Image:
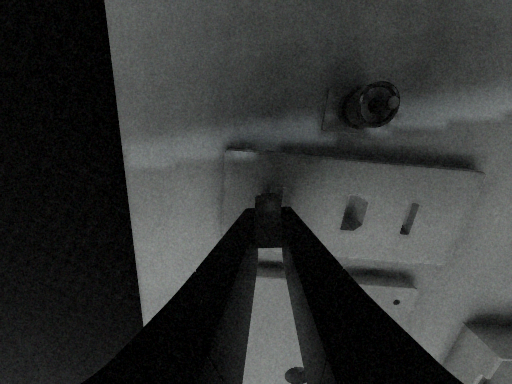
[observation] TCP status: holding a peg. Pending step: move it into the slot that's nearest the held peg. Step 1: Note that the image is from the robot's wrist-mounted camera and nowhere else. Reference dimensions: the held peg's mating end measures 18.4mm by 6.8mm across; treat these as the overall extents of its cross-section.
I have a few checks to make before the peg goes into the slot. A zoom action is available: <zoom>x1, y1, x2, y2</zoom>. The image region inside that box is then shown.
<zoom>210, 170, 320, 280</zoom>
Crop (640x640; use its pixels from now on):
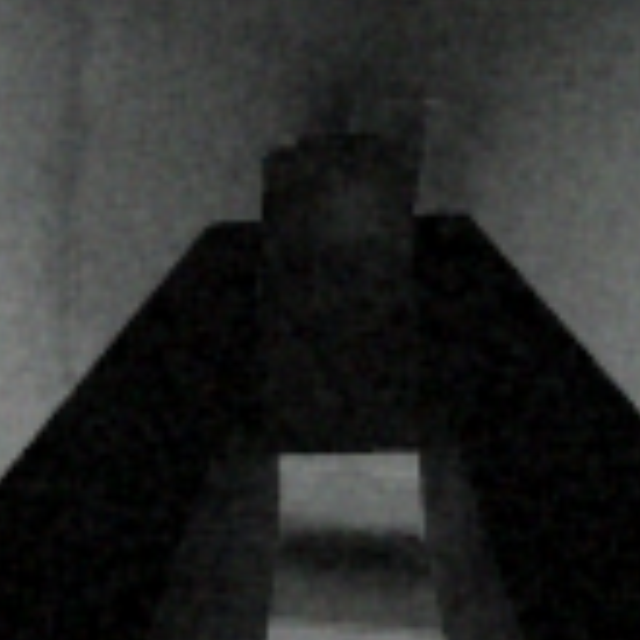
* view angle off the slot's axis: 23°
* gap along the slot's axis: 1 mm
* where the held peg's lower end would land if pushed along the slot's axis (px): [343, 238]
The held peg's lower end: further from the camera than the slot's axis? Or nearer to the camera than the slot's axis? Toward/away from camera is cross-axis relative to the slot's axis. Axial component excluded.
further
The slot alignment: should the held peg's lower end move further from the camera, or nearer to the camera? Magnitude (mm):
nearer, 1 mm
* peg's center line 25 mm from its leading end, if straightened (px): [366, 411]
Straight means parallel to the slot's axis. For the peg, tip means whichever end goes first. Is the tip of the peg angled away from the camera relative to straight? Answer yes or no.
yes
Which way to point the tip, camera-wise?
Toward the camera.
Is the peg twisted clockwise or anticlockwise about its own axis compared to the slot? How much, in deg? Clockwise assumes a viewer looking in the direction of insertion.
anticlockwise, 9°
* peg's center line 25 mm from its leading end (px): [340, 375]
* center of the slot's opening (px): [388, 214]
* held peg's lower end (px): [344, 244]
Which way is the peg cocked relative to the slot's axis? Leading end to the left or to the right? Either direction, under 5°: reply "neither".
neither
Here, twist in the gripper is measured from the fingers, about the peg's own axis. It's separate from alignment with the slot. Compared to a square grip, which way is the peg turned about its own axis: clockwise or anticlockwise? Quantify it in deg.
0°
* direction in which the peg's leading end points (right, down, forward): [0.07, -0.21, 0.97]
